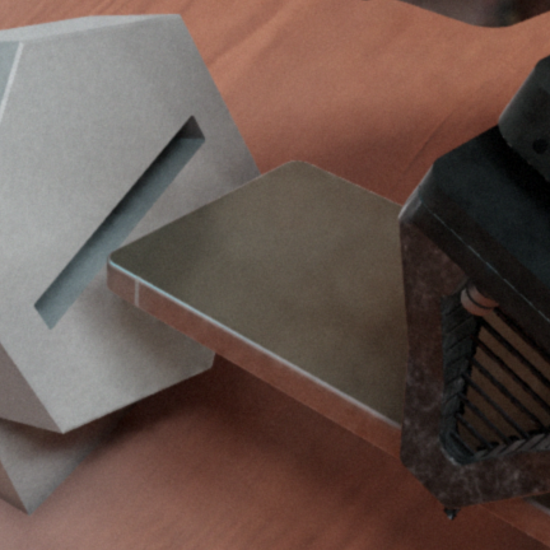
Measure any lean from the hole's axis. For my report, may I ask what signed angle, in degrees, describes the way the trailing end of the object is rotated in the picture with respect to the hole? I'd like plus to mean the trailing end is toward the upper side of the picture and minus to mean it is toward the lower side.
-17°
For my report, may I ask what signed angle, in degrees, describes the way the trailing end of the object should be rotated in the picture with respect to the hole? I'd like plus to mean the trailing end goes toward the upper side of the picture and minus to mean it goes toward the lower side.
+17°
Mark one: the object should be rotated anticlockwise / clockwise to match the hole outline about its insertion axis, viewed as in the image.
anticlockwise
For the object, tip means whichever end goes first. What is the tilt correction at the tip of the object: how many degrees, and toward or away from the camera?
5° away from the camera
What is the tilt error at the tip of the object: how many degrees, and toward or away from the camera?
5° toward the camera
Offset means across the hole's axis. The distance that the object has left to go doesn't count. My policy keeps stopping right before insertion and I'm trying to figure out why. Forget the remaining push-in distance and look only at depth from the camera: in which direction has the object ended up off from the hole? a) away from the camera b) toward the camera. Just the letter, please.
a
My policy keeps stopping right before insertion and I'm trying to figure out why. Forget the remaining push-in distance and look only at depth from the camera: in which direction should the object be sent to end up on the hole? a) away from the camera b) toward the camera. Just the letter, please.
b
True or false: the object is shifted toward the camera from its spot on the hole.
False
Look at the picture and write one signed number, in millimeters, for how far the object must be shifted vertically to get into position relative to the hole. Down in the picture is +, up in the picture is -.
+2.4 mm
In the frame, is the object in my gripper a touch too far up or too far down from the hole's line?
up
